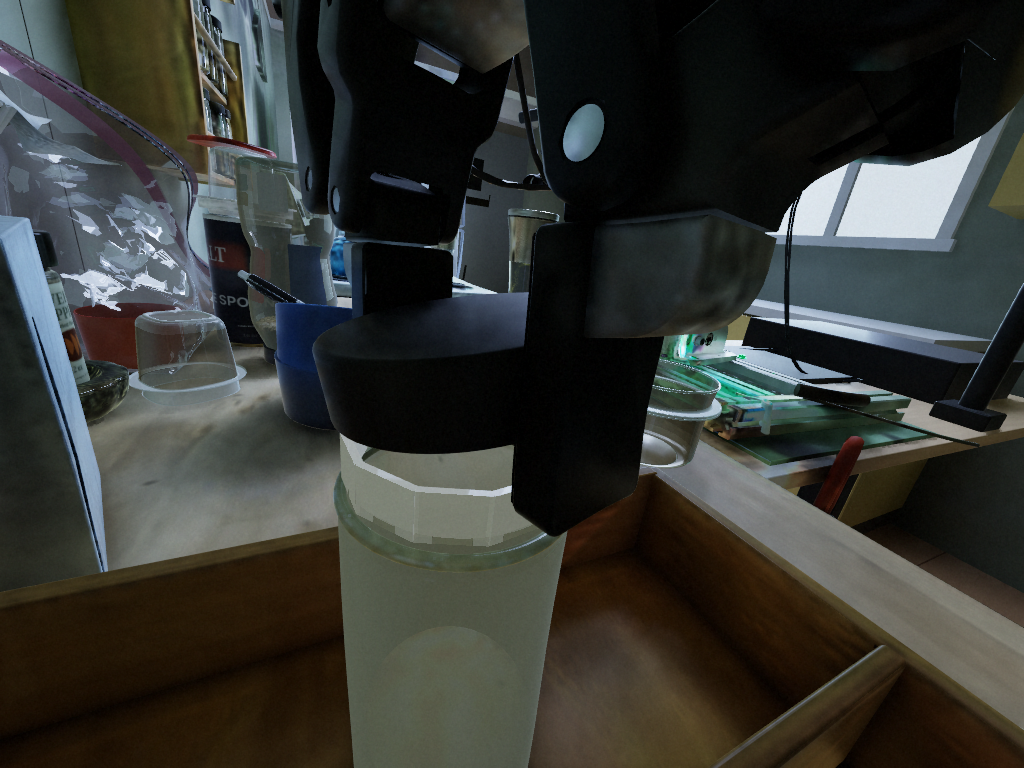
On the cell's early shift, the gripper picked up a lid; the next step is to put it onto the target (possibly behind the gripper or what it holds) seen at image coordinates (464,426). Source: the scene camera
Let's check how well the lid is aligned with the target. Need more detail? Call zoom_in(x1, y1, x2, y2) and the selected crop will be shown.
zoom_in(210, 260, 650, 700)
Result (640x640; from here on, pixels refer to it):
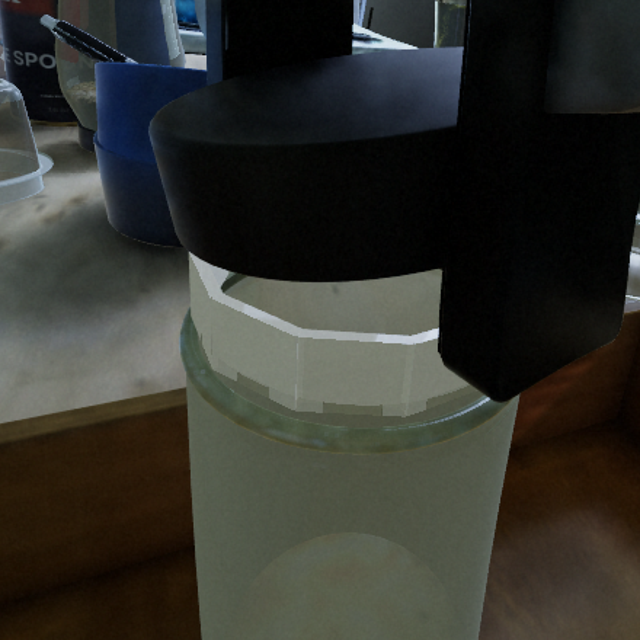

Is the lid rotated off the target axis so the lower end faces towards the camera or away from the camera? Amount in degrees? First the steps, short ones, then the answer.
Lower end at (382, 180)
10 mm back along its center line: (372, 106)
If it were straight, that would be at (389, 106)
The difference has a component of 0.6 px towards the camera
At about 1.75 px/mm, that's 0.6 / 1.75 = 0.3 mm
Its back end leans asin(0.3 / 10) = 2° that way, so its lower end points away from the camera
Answer: 2° away

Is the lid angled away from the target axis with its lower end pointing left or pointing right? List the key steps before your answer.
Lower end at (382, 180)
10 mm back along its center line: (372, 106)
If it were straight, that would be at (389, 106)
The difference has a component of 16.5 px left
At about 8.06 px/mm, that's 16.5 / 8.06 = 2.0 mm
Its back end leans asin(2.0 / 10) = 12° that way, so its lower end points right
Answer: Right

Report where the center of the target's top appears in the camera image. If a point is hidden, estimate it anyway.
(370, 242)

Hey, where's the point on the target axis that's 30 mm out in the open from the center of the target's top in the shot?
(389, 14)

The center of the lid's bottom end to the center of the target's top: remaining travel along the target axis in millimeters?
8.9 mm

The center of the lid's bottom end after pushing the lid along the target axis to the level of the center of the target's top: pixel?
(376, 242)
